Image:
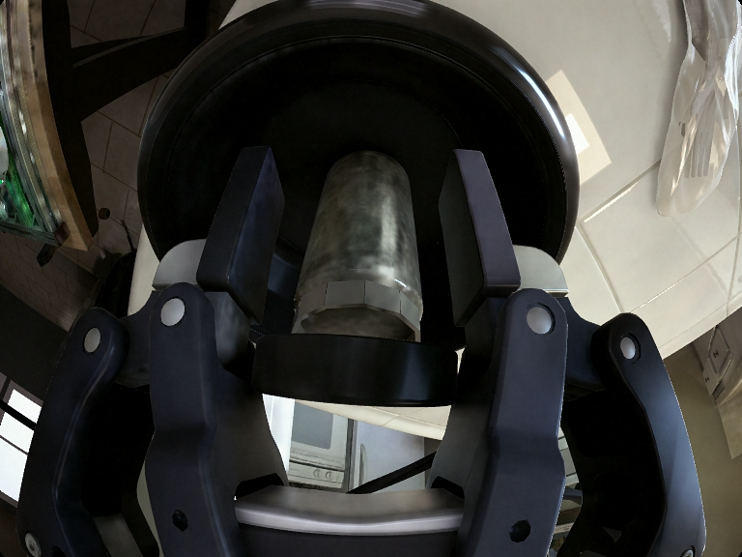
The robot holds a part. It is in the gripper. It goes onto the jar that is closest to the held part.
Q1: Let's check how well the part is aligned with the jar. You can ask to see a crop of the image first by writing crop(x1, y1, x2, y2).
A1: crop(120, 50, 510, 440)
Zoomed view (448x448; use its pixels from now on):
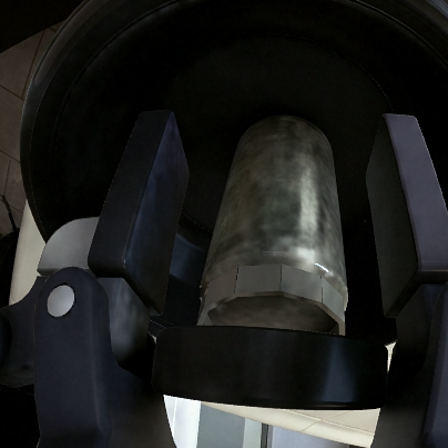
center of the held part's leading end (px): (271, 347)
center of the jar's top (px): (271, 337)
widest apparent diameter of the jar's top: 149 px
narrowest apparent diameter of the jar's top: 79 px
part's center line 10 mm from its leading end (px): (268, 398)
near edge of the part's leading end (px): (273, 327)
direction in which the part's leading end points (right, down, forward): [0.06, -0.93, 0.35]
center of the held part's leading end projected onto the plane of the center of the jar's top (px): (275, 295)
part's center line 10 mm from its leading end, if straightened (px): (269, 394)
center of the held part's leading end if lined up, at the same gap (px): (268, 383)

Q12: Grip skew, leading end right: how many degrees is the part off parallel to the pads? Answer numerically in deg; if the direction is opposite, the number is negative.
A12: 3

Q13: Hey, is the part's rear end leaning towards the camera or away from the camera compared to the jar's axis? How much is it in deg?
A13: away, 22°

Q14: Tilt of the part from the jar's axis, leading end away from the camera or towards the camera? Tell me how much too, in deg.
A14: towards, 22°

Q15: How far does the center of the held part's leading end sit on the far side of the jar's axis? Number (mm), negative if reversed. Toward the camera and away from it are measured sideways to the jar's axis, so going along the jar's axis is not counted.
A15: -17.8

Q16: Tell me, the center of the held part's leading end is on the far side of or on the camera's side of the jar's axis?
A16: camera's side
